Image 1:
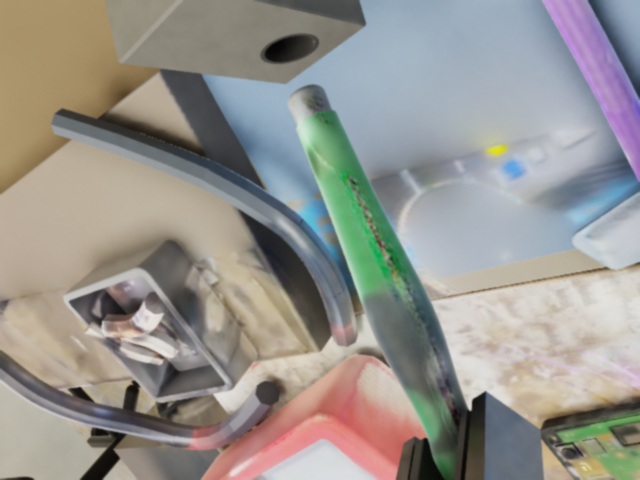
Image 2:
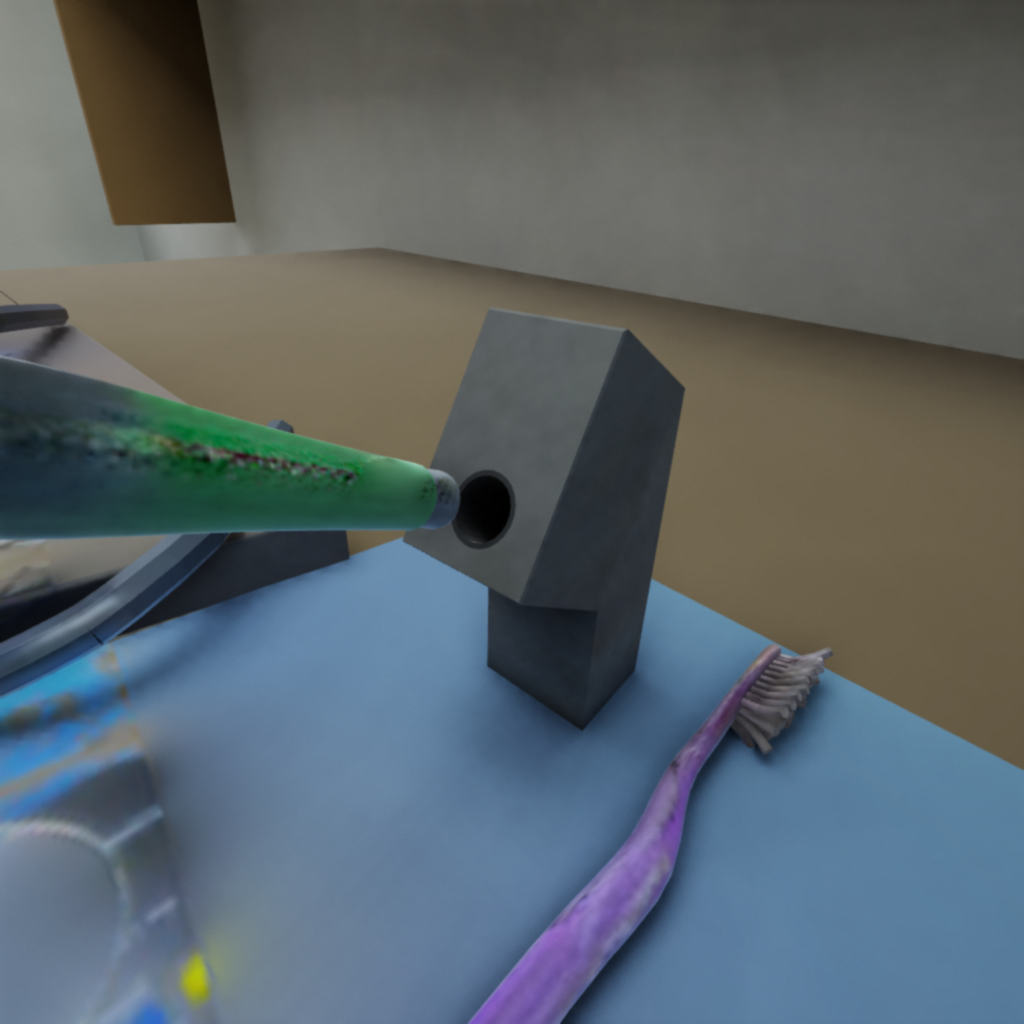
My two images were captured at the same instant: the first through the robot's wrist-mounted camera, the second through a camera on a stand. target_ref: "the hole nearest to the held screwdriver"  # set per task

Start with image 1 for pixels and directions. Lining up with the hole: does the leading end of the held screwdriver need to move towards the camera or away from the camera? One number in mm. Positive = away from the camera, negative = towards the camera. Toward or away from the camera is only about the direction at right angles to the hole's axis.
-0.1
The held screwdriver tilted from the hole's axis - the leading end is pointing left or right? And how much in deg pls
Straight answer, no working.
Left, 8.2°
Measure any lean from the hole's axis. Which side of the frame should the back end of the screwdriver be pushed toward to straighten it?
Left
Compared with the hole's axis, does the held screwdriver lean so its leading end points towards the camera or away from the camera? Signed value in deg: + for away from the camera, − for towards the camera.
0.8
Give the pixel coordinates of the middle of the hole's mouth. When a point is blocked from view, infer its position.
[289, 49]
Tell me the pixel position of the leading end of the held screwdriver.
[303, 92]
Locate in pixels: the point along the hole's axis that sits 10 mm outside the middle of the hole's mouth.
[300, 87]
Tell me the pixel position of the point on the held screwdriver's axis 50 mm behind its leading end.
[388, 283]
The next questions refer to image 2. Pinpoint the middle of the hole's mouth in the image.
[482, 509]
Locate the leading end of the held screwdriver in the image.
[441, 500]
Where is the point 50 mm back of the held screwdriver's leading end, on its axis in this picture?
[120, 464]
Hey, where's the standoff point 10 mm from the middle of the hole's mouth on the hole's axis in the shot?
[446, 498]
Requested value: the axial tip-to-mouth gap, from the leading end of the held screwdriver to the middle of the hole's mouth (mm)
11.4 mm
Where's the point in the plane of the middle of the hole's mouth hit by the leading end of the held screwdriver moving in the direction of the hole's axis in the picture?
[482, 511]
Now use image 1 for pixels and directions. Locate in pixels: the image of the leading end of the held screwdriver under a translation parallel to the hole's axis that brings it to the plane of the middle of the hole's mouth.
[291, 49]
